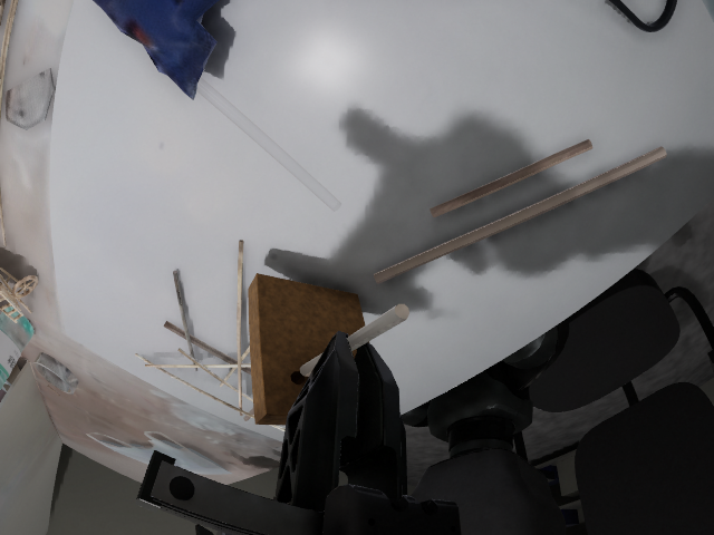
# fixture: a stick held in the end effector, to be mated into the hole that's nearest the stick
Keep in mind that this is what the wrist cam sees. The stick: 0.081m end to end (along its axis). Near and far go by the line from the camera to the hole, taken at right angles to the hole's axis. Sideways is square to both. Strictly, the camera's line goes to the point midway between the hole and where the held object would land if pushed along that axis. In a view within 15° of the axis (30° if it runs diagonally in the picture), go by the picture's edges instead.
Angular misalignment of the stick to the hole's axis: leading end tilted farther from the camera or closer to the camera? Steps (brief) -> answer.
If it were straight, the stick would be seen about 36° from end-on
It's seen about 28° from end-on
Its rear end leans 36 - 28 = 8° closer to the camera, so its leading end points farther from the camera
=> farther
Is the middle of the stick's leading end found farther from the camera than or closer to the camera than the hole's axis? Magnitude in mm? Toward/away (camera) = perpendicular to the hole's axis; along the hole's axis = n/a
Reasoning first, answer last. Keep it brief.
Leading end at (305, 370), hole at (297, 377)
Gap along the axis ≈ 2.8 mm
Pushed straight in, it lands at (303, 372)
Its miss has a component of 7.7 px farther from the camera
Scale that way ≈ 1.54 px/mm
Offset = 7.7 / 1.54 = 5.0 mm
=> farther, 5.0 mm
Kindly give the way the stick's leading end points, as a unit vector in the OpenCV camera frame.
[-0.53, 0.47, 0.71]
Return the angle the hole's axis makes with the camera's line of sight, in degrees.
34°
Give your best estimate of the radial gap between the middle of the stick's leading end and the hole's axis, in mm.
5.0 mm
